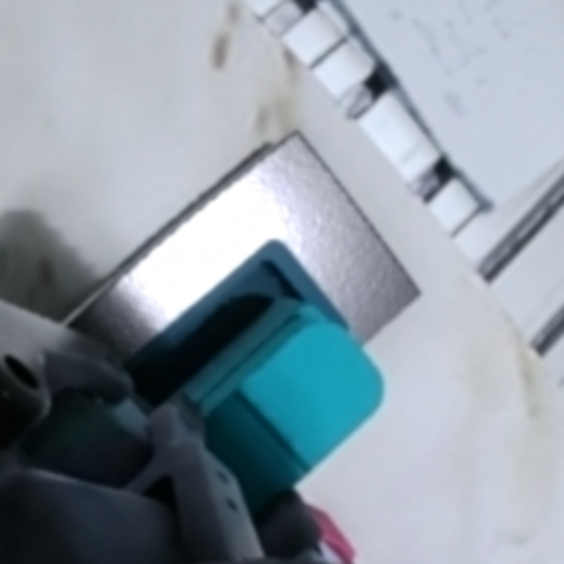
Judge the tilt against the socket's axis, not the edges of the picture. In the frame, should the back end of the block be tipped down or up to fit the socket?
down
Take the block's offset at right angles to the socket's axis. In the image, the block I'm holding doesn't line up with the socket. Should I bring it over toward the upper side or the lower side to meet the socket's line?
upper
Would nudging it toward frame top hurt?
No
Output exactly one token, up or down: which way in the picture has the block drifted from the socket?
down
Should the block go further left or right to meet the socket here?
left
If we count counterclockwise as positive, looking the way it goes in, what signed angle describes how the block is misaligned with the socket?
2°
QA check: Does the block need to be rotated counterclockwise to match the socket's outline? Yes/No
No
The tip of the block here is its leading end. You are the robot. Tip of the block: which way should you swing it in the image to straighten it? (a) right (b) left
b
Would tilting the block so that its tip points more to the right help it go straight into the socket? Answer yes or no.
no
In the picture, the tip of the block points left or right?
right
